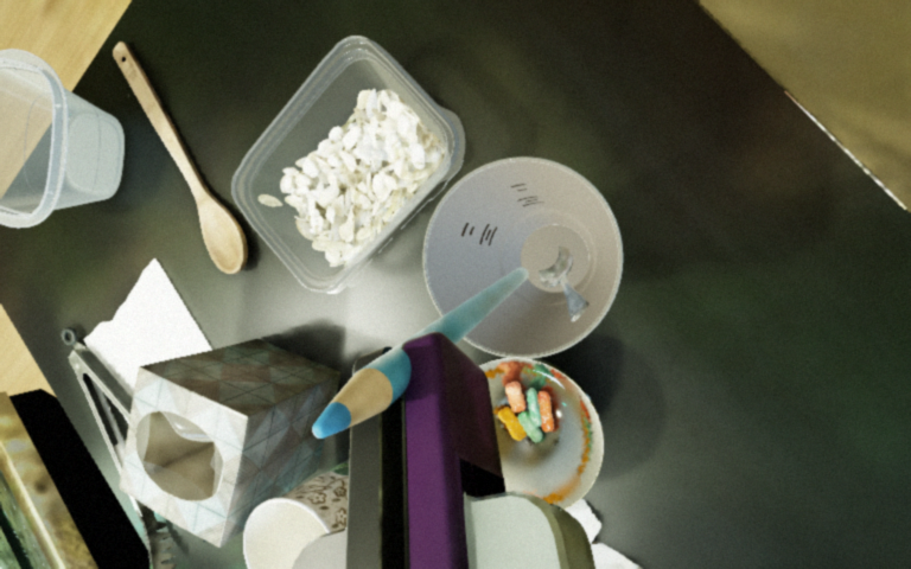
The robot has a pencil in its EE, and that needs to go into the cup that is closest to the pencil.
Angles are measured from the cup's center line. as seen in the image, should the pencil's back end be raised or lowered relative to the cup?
it should be raised.
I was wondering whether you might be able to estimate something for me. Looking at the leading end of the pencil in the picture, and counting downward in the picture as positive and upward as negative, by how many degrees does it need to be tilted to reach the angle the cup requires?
+4°
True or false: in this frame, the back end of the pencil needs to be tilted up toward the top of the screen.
True
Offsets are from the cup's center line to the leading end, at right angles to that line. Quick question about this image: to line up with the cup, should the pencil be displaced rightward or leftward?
It should be displaced leftward.
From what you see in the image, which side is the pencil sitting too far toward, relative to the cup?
The right
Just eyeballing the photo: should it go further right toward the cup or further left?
It should go further left.
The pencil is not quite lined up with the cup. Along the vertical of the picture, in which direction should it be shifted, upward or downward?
Upward
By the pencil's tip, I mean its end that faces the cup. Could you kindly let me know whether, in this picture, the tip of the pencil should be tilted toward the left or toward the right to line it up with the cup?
The tip should be tilted toward the right.
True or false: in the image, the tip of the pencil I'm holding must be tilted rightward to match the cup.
True
